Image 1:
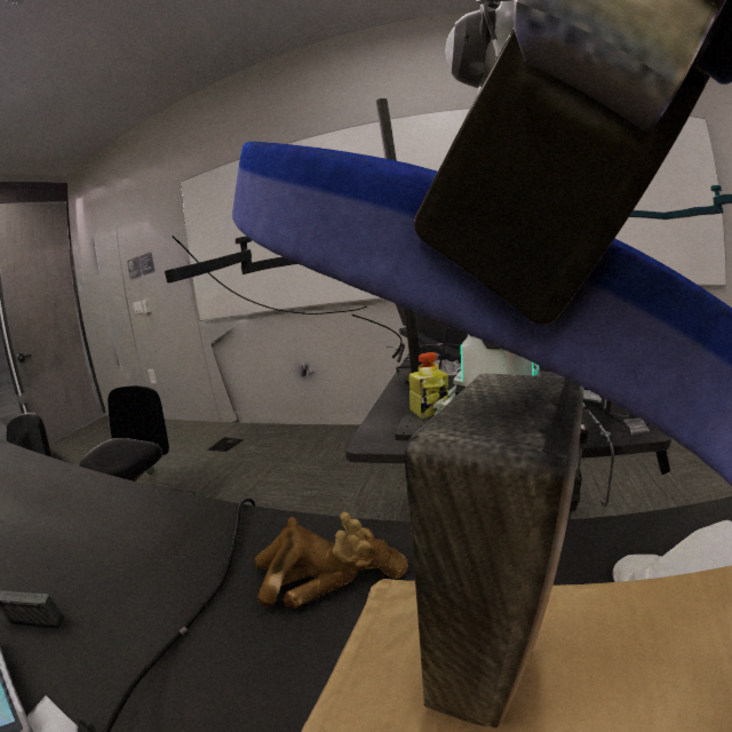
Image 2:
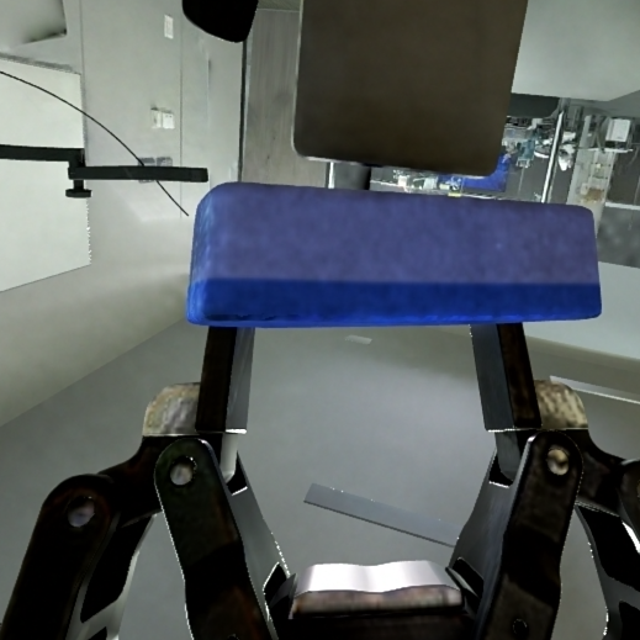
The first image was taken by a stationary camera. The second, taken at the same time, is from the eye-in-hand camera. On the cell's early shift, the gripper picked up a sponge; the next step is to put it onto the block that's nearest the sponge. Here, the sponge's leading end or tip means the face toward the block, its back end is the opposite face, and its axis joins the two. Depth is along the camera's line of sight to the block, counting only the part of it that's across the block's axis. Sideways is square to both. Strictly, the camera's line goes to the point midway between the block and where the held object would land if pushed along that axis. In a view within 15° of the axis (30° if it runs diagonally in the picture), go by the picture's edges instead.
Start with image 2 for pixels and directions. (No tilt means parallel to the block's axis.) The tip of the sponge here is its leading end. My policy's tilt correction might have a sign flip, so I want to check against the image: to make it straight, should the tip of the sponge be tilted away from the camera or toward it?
The tip should be tilted toward the camera.
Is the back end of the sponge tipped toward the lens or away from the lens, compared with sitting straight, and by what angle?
Toward the lens, 26°
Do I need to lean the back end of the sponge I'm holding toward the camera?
No.
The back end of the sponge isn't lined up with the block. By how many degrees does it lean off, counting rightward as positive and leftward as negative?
+7°
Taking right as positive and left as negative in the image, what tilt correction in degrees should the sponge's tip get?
7°
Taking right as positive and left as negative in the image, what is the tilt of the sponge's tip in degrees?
-7°
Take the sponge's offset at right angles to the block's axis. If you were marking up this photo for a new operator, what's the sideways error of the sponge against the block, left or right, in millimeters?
Left, 2.1 mm
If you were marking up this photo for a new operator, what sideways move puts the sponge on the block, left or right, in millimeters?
Right, 2.1 mm
